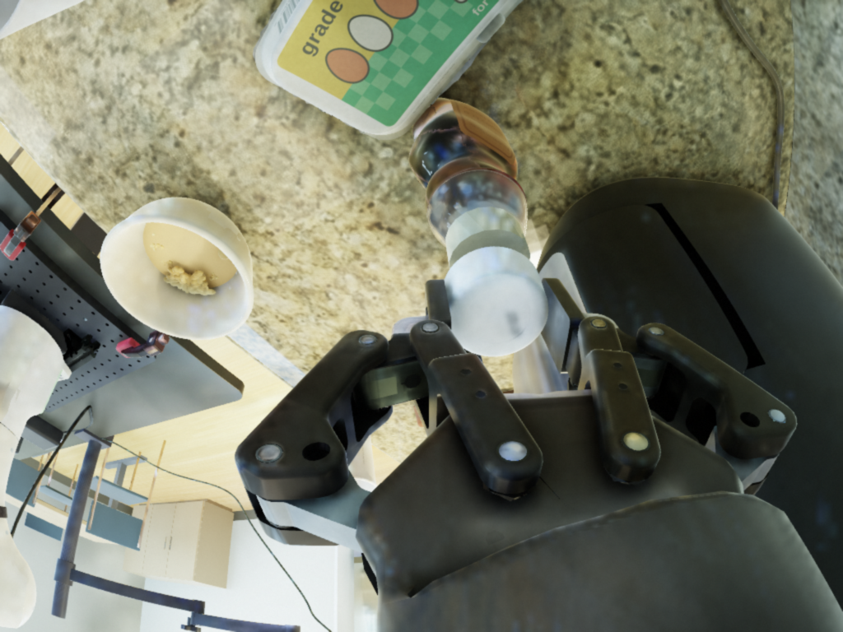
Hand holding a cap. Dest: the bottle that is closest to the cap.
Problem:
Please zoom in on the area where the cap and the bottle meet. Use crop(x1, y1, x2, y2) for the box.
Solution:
crop(420, 180, 580, 340)
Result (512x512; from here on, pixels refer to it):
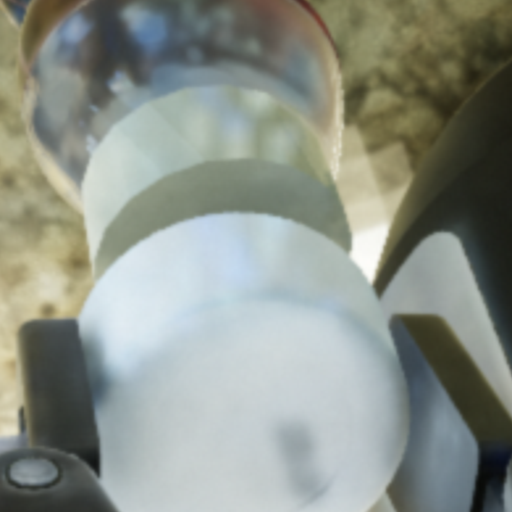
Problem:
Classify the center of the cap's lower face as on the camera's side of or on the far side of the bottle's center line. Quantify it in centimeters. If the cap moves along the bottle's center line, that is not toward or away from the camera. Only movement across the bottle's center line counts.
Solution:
Far side, 0.32 cm
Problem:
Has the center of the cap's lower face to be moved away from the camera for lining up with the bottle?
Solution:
No
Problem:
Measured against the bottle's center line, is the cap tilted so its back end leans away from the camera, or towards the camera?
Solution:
Towards
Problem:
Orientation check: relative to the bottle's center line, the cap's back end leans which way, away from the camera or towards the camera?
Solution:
Towards
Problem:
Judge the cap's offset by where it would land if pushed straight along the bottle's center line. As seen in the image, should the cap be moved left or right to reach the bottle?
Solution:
Right
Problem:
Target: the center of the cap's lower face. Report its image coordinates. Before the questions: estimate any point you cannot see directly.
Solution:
(229, 357)
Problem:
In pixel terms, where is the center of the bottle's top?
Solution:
(223, 264)
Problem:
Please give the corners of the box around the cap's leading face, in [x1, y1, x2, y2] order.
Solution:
[70, 211, 384, 486]
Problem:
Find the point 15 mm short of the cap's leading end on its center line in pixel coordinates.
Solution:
(245, 421)
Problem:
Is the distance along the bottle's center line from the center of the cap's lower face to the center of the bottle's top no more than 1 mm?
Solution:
No
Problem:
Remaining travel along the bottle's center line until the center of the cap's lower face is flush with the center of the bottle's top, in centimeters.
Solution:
1.37 cm
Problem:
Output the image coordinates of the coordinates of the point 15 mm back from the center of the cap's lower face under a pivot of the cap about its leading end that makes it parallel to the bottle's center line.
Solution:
(249, 445)
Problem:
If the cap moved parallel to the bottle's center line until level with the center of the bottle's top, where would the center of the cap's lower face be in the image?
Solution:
(212, 285)
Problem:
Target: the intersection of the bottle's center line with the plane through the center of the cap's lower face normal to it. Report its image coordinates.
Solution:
(241, 336)
